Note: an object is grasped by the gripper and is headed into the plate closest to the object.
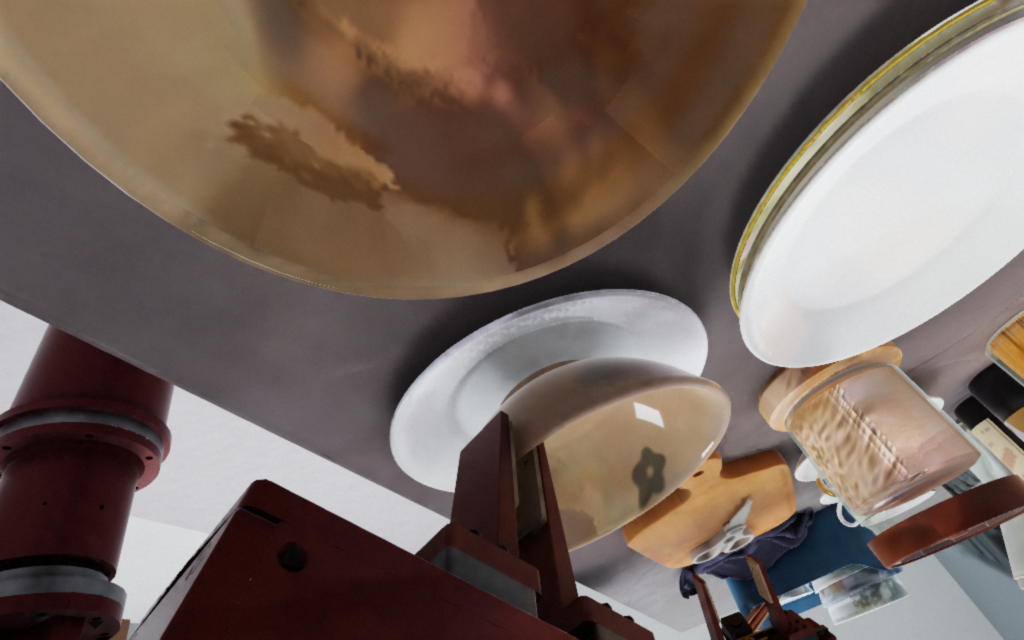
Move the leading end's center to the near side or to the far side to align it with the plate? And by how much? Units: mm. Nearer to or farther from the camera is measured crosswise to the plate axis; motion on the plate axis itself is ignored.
24.5 mm to the far side
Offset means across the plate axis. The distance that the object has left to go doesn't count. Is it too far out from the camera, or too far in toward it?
Too far in toward the camera, 24.5 mm.
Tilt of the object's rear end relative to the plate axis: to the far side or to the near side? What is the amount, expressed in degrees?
1° to the near side
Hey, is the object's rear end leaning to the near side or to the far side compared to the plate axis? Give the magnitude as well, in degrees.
1° to the near side
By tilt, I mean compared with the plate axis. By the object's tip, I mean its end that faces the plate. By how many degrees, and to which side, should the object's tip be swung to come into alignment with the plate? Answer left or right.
6 degrees, right
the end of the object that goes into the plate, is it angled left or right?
left
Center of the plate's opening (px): (556, 413)
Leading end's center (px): (551, 401)
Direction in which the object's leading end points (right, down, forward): [-0.38, -0.65, 0.66]
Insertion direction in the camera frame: [-0.28, -0.71, 0.65]
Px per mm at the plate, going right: 1.8
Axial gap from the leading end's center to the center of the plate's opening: 6.0 mm
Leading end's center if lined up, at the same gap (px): (560, 422)
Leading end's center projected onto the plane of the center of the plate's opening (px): (547, 391)
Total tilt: 6°
